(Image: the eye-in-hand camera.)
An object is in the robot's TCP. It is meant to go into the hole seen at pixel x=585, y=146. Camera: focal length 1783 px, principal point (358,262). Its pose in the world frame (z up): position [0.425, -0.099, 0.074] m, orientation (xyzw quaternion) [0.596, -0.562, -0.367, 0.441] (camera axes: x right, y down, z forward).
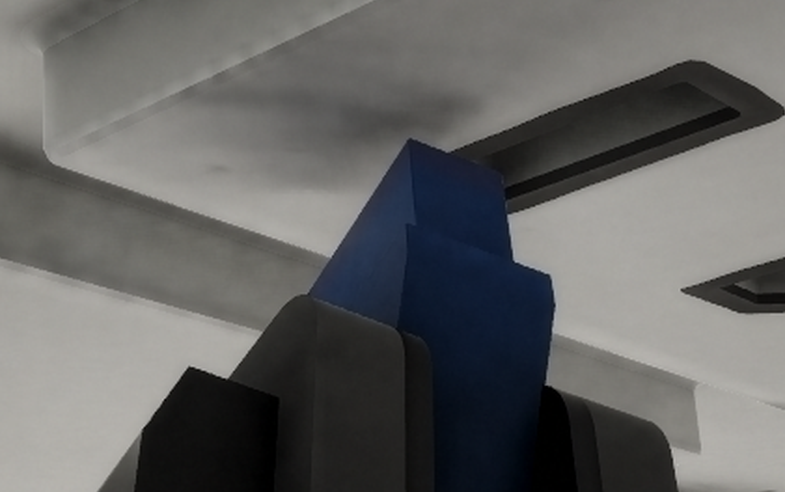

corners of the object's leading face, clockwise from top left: (409,136), (503,171), (368,363), (280,334)

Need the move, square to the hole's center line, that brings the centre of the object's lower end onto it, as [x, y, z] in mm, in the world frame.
[2.0, -13.1, 0.0]

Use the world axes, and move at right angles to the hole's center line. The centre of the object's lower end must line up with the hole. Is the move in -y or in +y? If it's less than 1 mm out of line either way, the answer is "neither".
-y
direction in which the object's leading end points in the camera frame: [-0.02, -0.68, 0.73]
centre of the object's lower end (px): (387,256)
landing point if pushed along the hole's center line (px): (380,161)
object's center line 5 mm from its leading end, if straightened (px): (392,331)

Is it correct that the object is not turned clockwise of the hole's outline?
Yes

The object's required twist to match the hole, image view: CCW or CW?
CW

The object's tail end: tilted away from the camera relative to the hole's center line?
no

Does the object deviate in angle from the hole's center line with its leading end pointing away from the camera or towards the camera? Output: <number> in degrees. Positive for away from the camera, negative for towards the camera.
27
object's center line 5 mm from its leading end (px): (390,311)

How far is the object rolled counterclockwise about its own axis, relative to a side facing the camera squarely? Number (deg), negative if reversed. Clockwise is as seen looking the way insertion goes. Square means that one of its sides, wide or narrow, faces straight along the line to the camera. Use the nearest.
-29

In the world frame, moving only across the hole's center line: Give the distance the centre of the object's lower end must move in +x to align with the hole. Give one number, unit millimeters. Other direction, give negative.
2.0
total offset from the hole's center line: 13.2 mm
